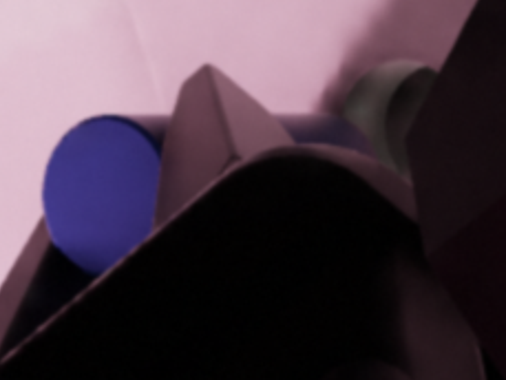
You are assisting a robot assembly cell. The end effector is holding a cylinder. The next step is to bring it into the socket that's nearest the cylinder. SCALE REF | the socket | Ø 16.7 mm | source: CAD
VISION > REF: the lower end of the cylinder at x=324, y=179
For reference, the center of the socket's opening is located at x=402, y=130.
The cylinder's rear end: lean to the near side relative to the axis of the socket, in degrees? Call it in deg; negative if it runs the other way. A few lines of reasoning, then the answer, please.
If it were straight, the cylinder would be seen about 26° from end-on
It's seen about 27° from end-on
Its rear end leans 27 - 26 = 1° to the far side, so its leading end points to the near side
=> -1

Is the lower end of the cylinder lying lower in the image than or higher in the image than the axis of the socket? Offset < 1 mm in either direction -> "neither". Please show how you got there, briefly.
Leading end at x=324, y=179, socket at x=402, y=130
Gap along the axis ≈ 3.6 mm
Pushed straight in, it lands at x=336, y=178
Its miss has a component of 43.4 px toward the bottom of the picture
Scale that way ≈ 8.29 px/mm
Offset = 43.4 / 8.29 = 5.2 mm
=> Lower

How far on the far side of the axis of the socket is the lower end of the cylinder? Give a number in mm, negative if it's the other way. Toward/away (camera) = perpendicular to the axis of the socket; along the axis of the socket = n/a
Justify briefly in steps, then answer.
Leading end at x=324, y=179, socket at x=402, y=130
Gap along the axis ≈ 3.6 mm
Pushed straight in, it lands at x=336, y=178
Its miss has a component of 69.6 px to the far side
Scale that way ≈ 7.35 px/mm
Offset = 69.6 / 7.35 = 9.5 mm
=> 9.5

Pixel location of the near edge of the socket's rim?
x=466, y=125

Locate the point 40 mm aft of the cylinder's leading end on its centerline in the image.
x=151, y=191

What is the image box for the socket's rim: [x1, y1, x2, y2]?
[340, 61, 466, 200]

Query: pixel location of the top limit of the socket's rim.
x=396, y=60

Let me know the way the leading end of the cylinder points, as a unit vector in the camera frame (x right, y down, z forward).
[0.49, 0.18, 0.85]

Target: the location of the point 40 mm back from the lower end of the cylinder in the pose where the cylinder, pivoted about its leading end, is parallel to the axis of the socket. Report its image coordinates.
x=159, y=194

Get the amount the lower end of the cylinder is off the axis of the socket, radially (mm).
10.8 mm
